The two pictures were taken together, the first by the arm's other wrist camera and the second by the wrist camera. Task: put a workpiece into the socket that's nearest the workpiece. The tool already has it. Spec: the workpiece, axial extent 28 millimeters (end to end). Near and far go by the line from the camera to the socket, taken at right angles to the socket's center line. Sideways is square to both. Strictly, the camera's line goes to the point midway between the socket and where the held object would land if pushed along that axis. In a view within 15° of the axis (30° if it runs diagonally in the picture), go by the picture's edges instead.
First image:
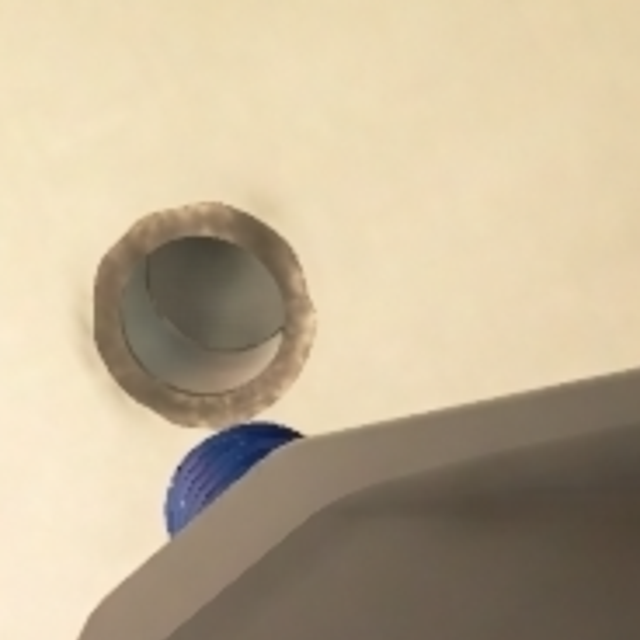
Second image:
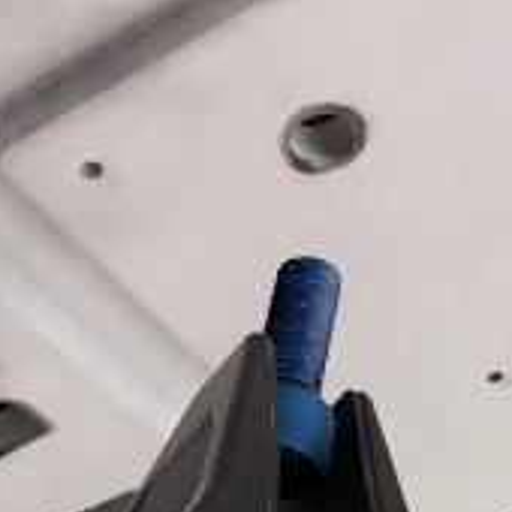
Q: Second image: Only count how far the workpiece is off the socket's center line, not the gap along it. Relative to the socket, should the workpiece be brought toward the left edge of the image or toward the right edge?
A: It should be brought toward the right edge.
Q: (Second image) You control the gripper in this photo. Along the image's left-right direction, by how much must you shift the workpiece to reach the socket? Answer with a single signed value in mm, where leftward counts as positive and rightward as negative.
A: -5.8 mm
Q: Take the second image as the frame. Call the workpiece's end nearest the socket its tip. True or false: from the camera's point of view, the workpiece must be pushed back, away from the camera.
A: True
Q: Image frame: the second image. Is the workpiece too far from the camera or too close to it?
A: Too close to the camera, by 1.5 mm.
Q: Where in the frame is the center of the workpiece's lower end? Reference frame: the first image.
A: (249, 501)
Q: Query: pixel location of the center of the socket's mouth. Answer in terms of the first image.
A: (201, 317)
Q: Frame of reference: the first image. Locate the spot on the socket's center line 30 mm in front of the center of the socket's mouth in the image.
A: (106, 502)
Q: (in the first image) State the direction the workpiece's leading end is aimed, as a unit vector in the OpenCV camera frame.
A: [-0.12, -0.29, 0.95]
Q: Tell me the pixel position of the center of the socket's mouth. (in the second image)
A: (323, 139)
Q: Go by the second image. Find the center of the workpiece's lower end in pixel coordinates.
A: (309, 277)
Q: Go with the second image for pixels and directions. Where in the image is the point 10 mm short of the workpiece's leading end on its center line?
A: (295, 341)
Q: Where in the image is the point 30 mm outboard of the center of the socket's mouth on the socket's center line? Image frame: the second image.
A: (363, 296)
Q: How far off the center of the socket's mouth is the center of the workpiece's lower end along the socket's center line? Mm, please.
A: 26.4 mm
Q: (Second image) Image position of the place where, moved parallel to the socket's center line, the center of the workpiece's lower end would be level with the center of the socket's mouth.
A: (280, 141)
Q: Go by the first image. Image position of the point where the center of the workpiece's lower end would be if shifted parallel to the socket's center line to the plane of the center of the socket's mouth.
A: (307, 338)
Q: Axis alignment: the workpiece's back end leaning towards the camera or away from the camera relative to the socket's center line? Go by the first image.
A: towards
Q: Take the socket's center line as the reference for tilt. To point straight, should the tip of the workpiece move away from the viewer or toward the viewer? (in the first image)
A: toward
